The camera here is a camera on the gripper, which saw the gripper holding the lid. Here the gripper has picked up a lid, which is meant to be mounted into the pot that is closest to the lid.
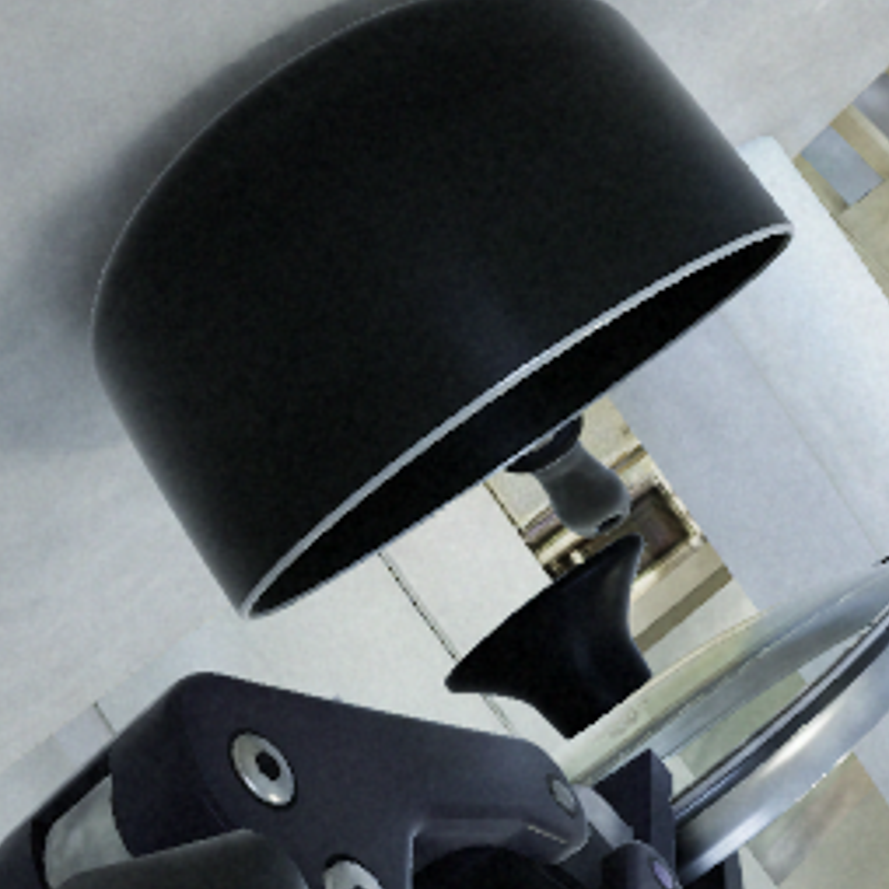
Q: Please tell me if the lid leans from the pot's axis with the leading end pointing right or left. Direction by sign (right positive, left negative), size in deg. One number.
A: -1
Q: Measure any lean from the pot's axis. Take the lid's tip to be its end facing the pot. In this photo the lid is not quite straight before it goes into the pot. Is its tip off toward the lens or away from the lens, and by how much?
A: Away from the lens, 10°
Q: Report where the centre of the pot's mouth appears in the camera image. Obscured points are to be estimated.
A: (522, 429)
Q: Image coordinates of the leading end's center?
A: (529, 601)
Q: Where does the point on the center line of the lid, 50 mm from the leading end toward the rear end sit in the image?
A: (652, 763)
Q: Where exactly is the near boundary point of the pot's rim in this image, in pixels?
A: (518, 380)
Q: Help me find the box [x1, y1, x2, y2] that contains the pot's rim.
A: [249, 232, 789, 617]
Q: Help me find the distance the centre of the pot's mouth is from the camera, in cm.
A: 22.8 cm
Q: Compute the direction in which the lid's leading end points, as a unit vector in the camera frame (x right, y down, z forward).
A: [-0.60, -0.79, 0.12]
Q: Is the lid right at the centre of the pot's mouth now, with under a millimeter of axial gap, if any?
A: No
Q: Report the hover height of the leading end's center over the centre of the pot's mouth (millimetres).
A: 35.5 mm
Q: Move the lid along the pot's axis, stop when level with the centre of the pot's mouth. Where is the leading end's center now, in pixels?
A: (446, 483)
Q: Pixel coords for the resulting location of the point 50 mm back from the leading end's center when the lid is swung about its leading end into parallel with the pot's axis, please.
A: (645, 759)
